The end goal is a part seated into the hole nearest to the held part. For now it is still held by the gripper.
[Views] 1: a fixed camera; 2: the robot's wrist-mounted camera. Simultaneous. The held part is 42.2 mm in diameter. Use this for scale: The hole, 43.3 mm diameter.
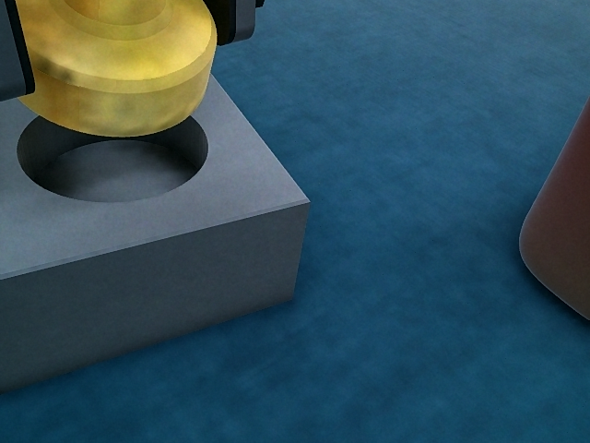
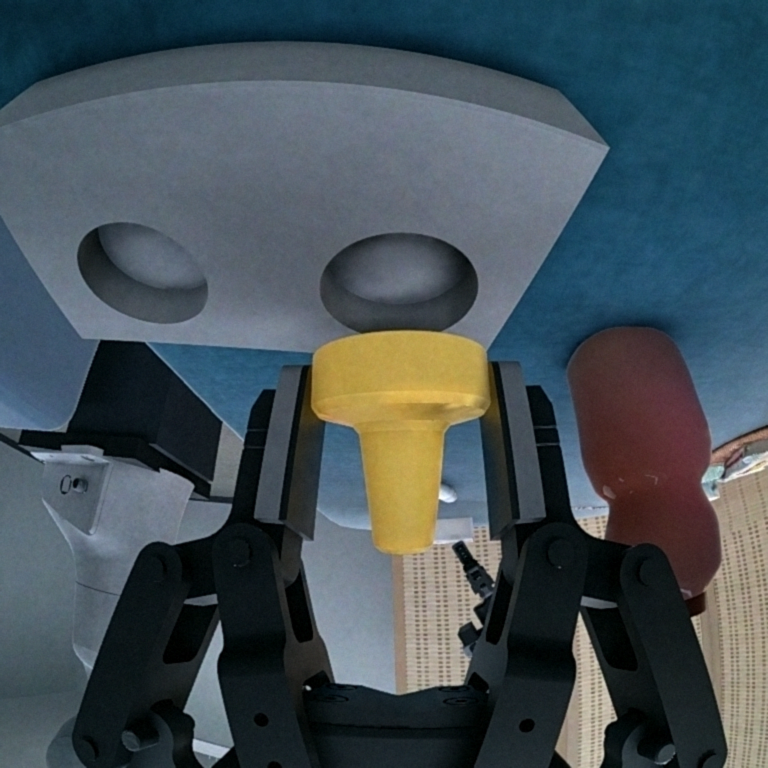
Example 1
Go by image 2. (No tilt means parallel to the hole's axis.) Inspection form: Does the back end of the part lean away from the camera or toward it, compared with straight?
The back end leans 17° away from the camera.

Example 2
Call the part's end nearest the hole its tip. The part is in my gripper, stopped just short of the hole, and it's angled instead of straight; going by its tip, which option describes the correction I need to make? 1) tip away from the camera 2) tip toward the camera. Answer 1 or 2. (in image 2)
1

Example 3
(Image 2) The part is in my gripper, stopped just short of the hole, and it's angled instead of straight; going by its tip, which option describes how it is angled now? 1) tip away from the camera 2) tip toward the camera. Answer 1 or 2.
2
